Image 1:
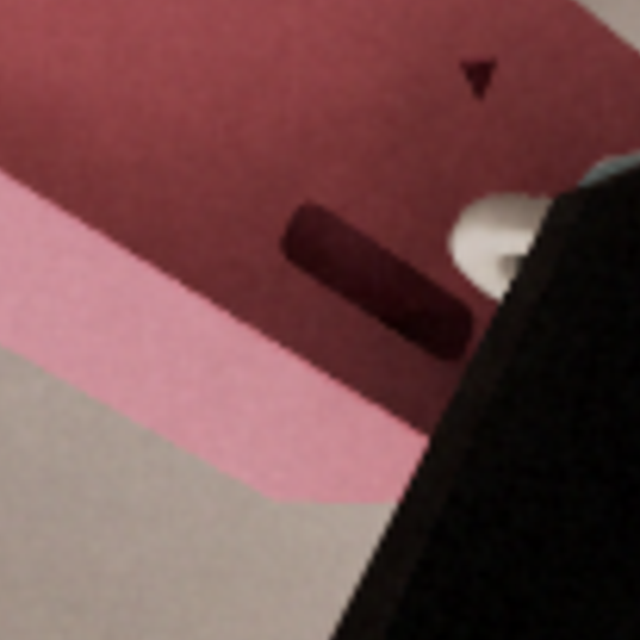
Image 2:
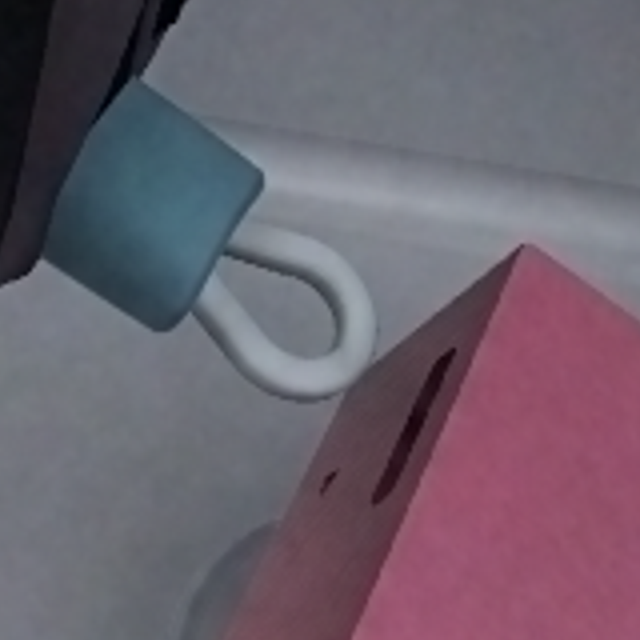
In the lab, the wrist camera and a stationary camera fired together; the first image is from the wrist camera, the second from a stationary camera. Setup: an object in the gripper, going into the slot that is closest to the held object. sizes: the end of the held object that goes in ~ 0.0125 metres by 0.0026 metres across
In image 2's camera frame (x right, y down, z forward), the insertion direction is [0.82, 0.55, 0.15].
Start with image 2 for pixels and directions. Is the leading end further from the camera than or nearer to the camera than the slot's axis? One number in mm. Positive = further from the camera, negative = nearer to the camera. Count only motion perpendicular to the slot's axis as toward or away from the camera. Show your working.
Image 2: leading end at [367, 365], slot at [413, 424]
Image 1: leading end at [491, 274], slot at [381, 284]
Let g be the gap along the axis, d the offset away from image 2's camera, and s the offset downward in image 2
s ≈ -1.6 mm
In image 2 it looks 5.0 mm out along the axis: 0.96 g + 0.27 d = 5.0
In image 1 it looks 5.7 mm out along the axis: 0.6 g + 0.74 d - 0.32 s = 5.7
Solving: g = 4.2 mm, d = 3.6 mm
So: 3.6
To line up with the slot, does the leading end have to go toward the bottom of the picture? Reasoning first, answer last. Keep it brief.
Leading end at [367, 365], slot at [413, 424]
Gap along the axis ≈ 4.2 mm
Pushed straight in, it lands at [415, 398]
Its miss has a component of 22.5 px toward the top of the picture
Scale that way ≈ 14.48 px/mm
Offset = 22.5 / 14.48 = 1.6 mm
So: yes
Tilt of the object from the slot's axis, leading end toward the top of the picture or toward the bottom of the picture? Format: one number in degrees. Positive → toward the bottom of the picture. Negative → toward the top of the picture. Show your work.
Leading end at [367, 365]
10 mm back along its center line: [250, 285]
If it were straight, that would be at [250, 285]
The difference has a component of 0.9 px toward the top of the picture
At about 14.59 px/mm, that's 0.9 / 14.59 = 0.1 mm
Its tail end leans asin(0.1 / 10) = 1° that way, so its leading end points toward the bottom of the picture
So: 1
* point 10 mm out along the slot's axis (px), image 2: [293, 342]
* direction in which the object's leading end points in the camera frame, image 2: [0.82, 0.55, 0.17]
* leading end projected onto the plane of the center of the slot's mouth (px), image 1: [442, 278]
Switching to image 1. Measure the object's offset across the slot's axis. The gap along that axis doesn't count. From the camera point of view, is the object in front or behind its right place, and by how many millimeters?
Behind, 4.0 mm
